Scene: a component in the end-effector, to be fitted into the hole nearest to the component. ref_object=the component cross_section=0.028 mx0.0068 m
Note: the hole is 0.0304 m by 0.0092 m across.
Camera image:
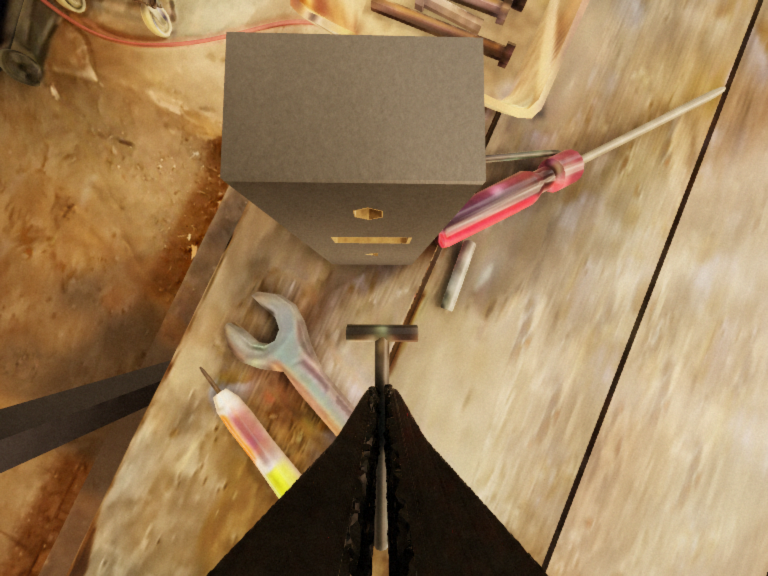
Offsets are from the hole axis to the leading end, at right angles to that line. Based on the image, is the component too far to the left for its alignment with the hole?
No

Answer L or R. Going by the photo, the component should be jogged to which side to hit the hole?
L

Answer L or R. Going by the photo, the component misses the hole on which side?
R

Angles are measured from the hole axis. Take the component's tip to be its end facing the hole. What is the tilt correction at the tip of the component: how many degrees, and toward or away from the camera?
2° toward the camera

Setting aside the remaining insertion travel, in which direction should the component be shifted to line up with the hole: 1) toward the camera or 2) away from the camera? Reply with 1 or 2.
2

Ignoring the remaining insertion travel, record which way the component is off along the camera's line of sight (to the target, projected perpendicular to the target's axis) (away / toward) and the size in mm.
Toward, 5 mm
